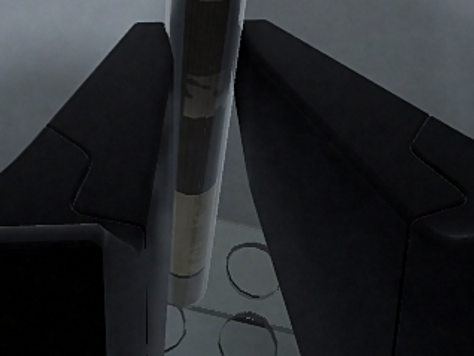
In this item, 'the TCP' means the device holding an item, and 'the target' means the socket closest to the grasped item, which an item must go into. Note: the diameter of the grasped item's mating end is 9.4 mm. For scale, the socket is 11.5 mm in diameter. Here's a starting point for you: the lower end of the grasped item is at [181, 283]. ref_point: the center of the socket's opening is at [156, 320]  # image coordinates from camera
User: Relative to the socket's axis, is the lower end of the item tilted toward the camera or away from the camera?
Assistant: away
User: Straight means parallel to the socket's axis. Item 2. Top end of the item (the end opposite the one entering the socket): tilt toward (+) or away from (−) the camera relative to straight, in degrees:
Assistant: 2°
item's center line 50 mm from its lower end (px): [193, 137]
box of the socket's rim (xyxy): [128, 291, 185, 350]
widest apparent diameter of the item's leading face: 53 px
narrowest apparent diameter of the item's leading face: 49 px
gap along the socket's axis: 18.3 mm
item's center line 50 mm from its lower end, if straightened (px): [224, 134]
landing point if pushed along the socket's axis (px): [169, 323]
